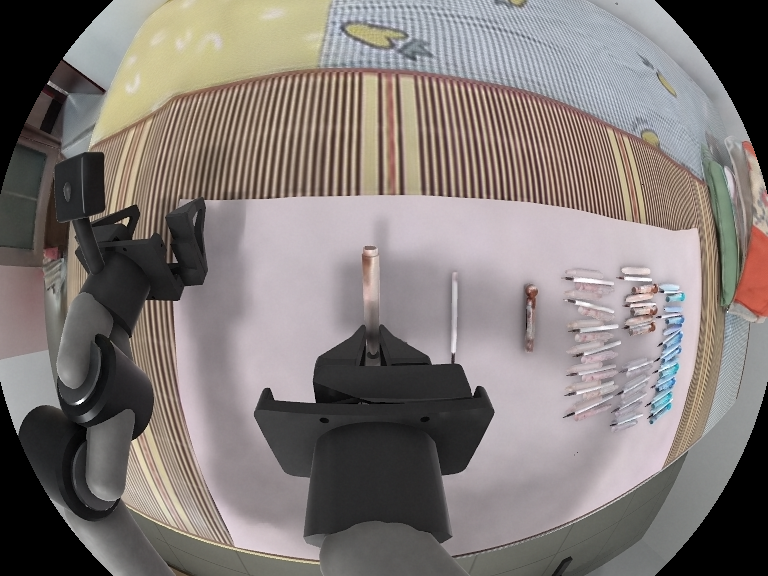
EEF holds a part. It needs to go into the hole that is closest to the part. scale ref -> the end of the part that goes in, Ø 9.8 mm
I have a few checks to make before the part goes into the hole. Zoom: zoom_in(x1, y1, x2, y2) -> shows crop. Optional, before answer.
zoom_in(340, 300, 440, 400)
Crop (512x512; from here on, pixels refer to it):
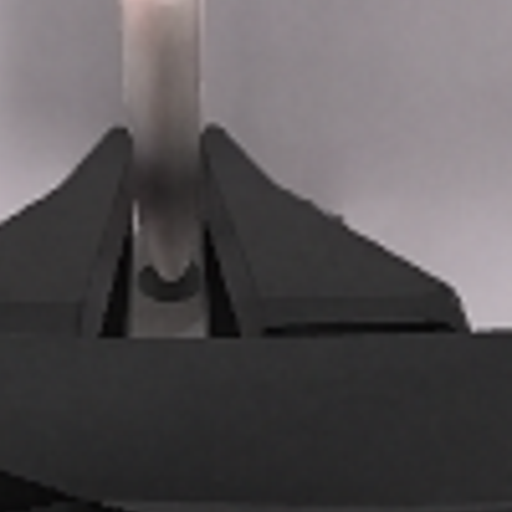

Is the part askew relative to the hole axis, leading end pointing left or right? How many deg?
left, 0.1°

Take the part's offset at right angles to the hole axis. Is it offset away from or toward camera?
Toward

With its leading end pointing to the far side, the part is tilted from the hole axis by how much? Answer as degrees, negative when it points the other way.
+1.9

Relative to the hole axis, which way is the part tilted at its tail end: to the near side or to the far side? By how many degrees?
near side, 1.9°
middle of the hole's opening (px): (170, 280)
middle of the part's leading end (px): (170, 273)
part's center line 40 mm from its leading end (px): (163, 53)
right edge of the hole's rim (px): (205, 278)
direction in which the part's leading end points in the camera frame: [0.00, 0.89, 0.46]
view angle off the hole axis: 50.2°
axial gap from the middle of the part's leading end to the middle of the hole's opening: 4 mm
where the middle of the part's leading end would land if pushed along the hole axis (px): (170, 291)
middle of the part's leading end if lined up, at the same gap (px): (170, 262)
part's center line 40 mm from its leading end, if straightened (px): (162, 48)
